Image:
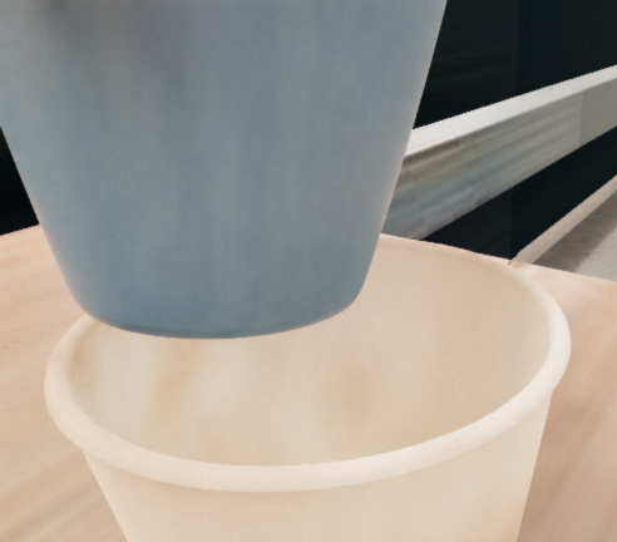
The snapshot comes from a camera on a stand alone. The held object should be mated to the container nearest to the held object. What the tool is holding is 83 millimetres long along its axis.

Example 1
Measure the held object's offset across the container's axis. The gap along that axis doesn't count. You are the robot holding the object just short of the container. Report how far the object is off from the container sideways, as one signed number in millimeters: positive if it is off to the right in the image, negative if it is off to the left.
-17 mm

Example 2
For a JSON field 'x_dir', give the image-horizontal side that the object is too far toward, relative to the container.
left

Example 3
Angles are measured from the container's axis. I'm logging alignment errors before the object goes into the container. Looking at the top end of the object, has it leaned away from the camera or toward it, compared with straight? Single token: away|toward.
away

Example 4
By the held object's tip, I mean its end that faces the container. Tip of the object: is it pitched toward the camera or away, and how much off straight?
Toward, 3°

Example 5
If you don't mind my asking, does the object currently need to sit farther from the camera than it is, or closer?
closer

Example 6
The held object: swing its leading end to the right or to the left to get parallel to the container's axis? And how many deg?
6° right

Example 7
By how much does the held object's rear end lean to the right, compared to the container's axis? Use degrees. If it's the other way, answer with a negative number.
6

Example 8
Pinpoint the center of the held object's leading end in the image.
[227, 290]

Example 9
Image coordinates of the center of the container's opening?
[324, 316]

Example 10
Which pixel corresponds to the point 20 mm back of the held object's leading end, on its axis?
[224, 182]

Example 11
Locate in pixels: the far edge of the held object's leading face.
[229, 251]

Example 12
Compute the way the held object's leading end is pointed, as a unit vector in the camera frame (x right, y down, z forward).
[-0.10, 0.95, 0.31]

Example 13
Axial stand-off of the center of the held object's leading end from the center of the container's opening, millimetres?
4 mm
